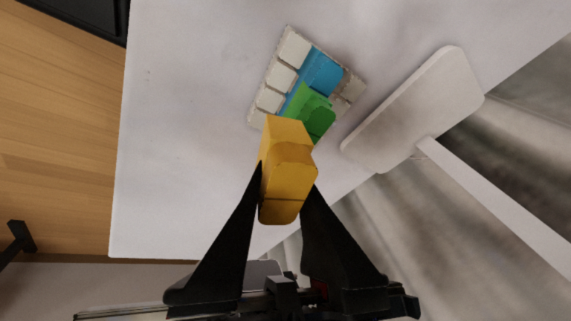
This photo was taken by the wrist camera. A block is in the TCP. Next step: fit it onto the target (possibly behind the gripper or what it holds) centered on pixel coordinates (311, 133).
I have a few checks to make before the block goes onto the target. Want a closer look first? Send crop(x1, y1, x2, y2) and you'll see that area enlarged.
crop(200, 90, 390, 280)
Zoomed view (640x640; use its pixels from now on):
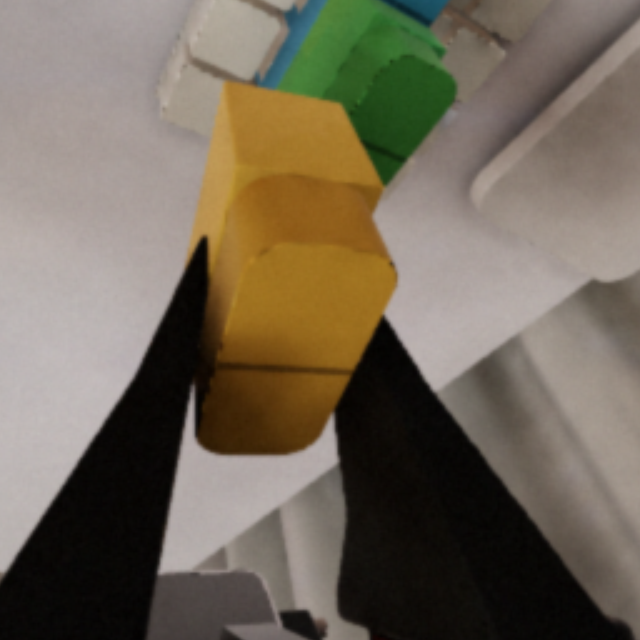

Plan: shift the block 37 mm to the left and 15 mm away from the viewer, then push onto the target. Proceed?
Not yet. That move goes the wrong way. Tilt the block's back end 6 degrees away from the viewer, pivoting on its leading end. Turn it 14 degrees clockwise, as seen from its back end. Shift the block 37 mm to the right and 15 mm away from the viewer. Then slide it straight on.

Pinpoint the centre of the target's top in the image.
(373, 147)

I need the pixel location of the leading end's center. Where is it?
(255, 198)

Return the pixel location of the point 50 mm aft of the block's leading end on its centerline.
(281, 339)

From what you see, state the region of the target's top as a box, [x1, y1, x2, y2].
[300, 56, 457, 220]

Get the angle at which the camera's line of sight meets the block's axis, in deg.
35 degrees

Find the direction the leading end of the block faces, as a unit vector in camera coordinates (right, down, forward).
[-0.15, -0.62, 0.77]

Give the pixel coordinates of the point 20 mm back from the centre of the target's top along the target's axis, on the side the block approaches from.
(392, 187)

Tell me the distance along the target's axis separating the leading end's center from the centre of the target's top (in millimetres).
23 mm

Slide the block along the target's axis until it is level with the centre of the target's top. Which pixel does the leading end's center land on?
(246, 149)

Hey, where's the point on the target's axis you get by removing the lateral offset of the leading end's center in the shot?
(395, 194)
